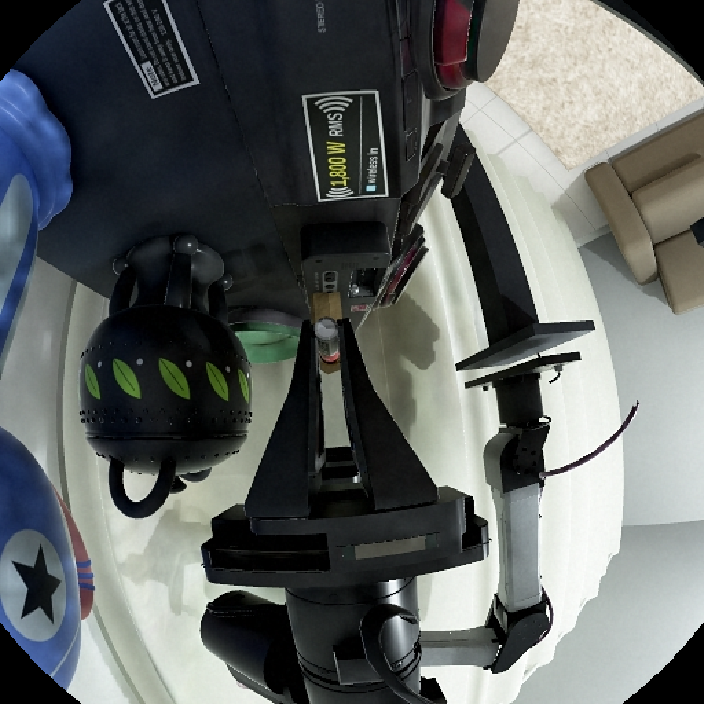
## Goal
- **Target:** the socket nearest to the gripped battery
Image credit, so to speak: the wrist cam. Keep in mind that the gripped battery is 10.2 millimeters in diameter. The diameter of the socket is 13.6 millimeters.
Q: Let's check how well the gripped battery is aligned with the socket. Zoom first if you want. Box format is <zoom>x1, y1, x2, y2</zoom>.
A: <zoom>230, 280, 370, 420</zoom>
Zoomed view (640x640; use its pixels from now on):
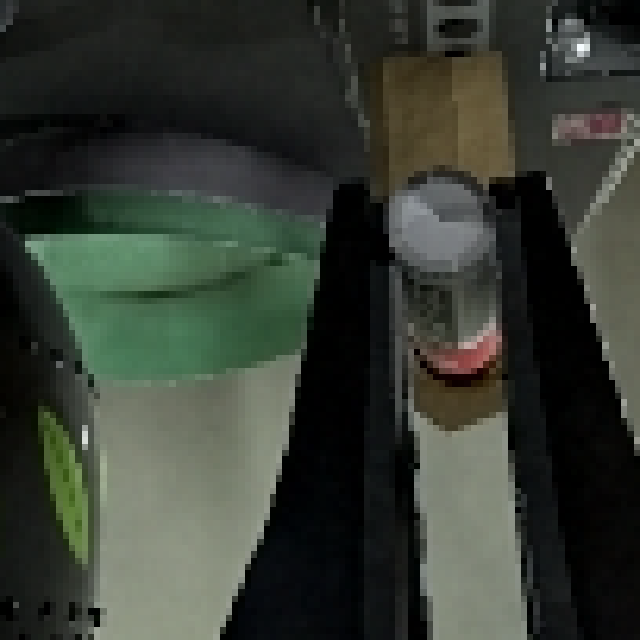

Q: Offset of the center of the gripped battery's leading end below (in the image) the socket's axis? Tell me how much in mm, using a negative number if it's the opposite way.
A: -0.3

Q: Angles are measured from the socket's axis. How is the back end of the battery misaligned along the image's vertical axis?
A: Tilted up

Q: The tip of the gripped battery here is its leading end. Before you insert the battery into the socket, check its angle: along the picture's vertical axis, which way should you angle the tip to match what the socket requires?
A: Up

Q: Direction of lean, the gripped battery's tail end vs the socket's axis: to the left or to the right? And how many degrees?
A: left, 2.6°

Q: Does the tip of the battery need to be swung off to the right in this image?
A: No.

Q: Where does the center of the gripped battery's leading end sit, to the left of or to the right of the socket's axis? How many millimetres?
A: left, 0.6 mm
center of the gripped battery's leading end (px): (457, 335)
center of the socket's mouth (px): (462, 337)
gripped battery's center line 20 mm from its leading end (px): (451, 291)
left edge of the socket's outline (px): (405, 337)
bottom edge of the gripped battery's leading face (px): (457, 375)
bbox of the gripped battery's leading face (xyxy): [416, 295, 498, 375]
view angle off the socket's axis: 0.9°
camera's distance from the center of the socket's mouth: 17.0 cm
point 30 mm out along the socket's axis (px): (466, 337)
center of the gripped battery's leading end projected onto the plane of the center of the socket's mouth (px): (457, 335)
